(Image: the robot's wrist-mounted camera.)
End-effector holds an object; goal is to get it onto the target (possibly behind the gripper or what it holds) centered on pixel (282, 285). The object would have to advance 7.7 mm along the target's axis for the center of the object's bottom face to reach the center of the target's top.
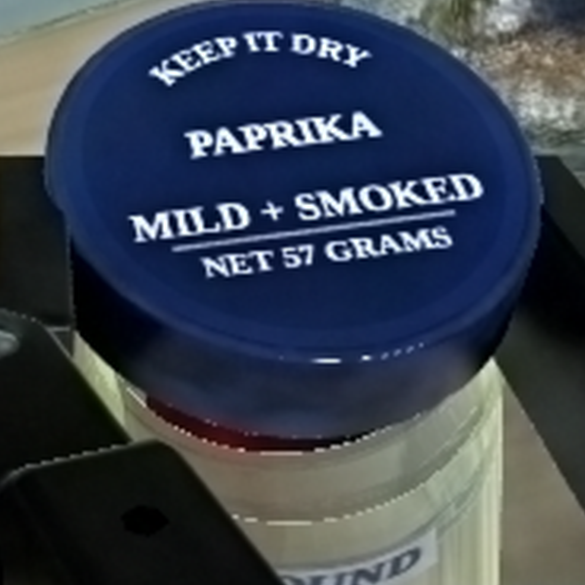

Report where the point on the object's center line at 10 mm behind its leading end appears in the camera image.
[288, 173]
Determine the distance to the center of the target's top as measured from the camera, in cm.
17.3 cm
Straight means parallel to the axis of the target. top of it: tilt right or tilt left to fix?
left
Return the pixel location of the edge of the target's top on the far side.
[259, 133]
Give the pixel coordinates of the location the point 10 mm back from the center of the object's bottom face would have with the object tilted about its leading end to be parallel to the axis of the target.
[267, 174]
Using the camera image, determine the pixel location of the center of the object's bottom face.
[276, 235]
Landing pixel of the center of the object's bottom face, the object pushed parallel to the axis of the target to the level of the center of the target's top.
[282, 278]
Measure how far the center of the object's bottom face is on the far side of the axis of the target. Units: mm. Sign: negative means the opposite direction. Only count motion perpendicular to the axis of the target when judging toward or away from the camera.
+0.9
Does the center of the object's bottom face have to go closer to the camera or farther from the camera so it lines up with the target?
closer
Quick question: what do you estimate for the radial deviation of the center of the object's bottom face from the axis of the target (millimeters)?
0.9 mm
